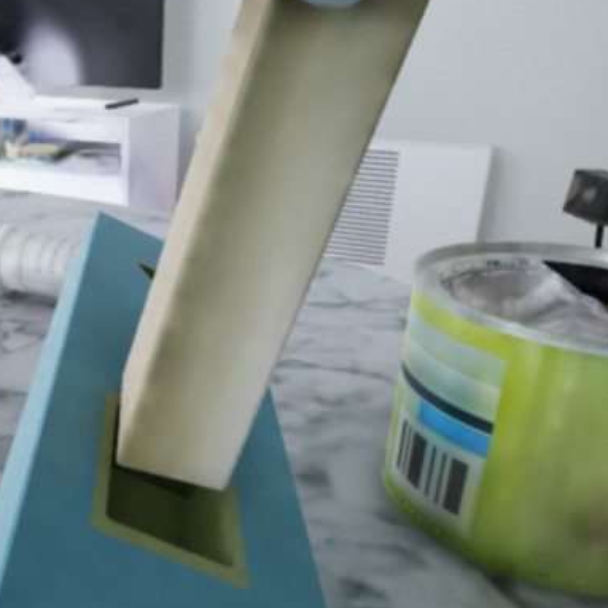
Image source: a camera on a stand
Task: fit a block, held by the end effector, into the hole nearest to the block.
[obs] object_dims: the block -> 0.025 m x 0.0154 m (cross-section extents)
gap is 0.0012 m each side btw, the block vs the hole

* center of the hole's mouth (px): (169, 477)
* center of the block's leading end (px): (168, 429)
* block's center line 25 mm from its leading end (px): (223, 279)
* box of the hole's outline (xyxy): [105, 402, 234, 570]
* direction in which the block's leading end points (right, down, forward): [-0.27, 0.86, 0.43]
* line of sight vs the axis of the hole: 58.7°
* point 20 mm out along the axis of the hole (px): (240, 363)
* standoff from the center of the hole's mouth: 2.0 mm
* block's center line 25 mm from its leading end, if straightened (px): (251, 289)
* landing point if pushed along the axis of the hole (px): (162, 439)
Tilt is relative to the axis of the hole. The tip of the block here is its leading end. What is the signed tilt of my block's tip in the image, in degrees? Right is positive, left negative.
9.2°
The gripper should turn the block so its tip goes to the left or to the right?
So the tip goes to the left.
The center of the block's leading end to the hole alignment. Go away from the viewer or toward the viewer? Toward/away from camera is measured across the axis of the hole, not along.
toward
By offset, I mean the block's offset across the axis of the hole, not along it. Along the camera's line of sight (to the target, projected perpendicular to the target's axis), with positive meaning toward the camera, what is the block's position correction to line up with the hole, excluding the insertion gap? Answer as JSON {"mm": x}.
{"mm": 8.0}
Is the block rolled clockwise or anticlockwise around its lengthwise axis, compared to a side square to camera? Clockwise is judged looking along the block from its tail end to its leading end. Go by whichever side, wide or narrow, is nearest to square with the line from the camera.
anticlockwise
